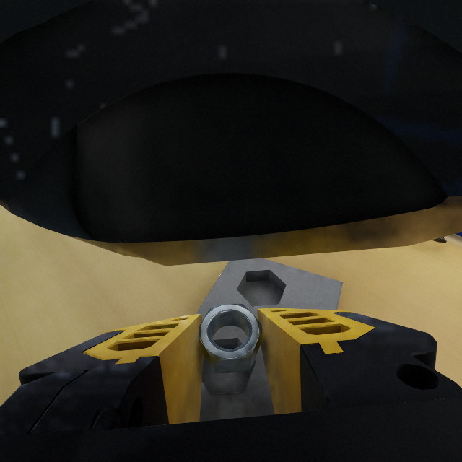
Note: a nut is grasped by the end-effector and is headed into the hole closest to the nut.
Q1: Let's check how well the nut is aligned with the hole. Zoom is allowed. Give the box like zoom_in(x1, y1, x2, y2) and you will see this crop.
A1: zoom_in(160, 310, 310, 460)
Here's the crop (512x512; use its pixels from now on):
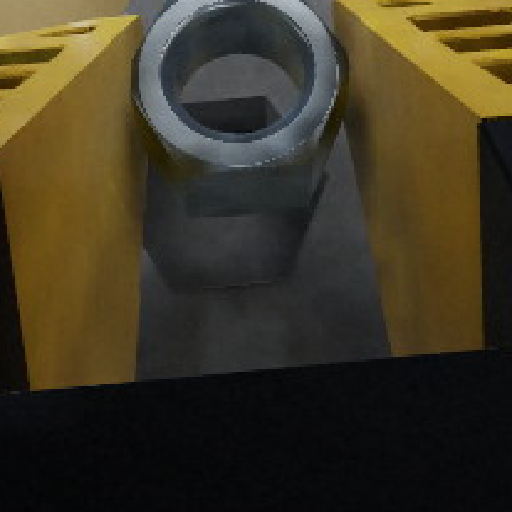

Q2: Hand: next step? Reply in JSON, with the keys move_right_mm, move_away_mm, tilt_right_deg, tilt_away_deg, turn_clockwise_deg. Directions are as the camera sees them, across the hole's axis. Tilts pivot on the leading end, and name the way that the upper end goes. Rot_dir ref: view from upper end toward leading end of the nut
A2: {"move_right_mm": -3.0, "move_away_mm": 0.3, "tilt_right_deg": -1, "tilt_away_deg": 1, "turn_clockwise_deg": 0}
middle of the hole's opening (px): (222,186)
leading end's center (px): (240,117)
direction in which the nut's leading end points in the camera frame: [0.02, 0.74, 0.67]
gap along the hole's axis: 17.5 mm
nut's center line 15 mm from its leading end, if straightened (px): (234,47)
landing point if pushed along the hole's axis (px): (245,186)
